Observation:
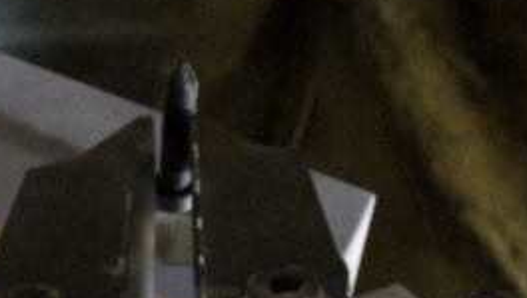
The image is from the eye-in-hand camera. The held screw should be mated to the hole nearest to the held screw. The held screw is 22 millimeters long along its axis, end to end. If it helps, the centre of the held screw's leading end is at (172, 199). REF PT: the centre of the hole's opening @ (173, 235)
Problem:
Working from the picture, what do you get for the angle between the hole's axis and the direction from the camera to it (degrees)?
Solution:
54
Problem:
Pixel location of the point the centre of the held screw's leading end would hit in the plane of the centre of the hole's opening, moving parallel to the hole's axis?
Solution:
(171, 206)
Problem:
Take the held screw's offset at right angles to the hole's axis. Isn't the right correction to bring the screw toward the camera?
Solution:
Yes
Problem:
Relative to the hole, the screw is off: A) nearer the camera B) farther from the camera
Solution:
B
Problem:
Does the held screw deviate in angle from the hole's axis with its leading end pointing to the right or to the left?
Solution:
Right
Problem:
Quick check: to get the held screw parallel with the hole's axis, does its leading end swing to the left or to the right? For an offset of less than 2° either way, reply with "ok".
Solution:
Left
